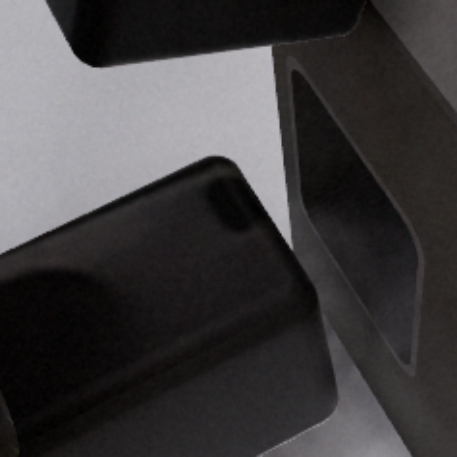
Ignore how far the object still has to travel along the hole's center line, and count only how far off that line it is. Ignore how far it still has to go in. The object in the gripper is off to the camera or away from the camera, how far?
Away from the camera, 12.0 mm.
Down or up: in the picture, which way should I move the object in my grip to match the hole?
up
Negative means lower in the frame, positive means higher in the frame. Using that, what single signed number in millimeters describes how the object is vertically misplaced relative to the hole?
-4.6 mm
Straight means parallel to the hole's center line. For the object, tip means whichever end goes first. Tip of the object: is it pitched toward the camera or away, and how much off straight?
Toward, 2°
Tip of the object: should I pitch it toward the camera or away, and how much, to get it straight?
Away, 2°
